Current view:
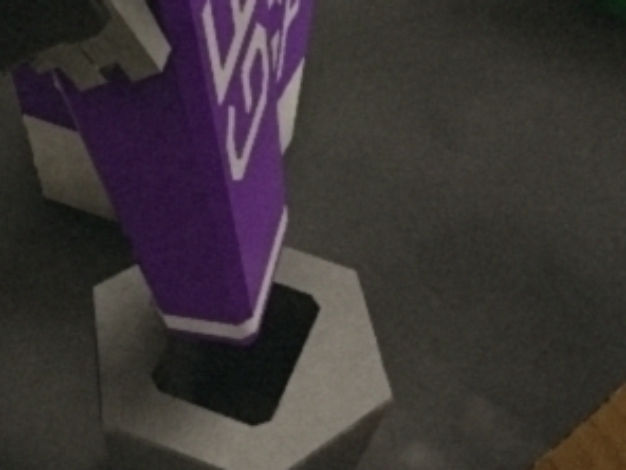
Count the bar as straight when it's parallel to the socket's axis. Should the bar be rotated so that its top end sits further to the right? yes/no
yes

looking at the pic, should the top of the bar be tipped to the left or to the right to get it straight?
right

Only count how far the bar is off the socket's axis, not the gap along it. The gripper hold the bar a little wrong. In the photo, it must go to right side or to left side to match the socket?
Right side

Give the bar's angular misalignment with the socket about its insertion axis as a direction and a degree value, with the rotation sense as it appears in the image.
anticlockwise 7 deg

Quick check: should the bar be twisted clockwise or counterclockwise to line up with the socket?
clockwise

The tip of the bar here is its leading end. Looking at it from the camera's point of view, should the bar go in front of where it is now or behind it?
front

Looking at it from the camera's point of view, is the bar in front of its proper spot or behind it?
behind

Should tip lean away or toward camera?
toward

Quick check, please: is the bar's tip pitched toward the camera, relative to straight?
No
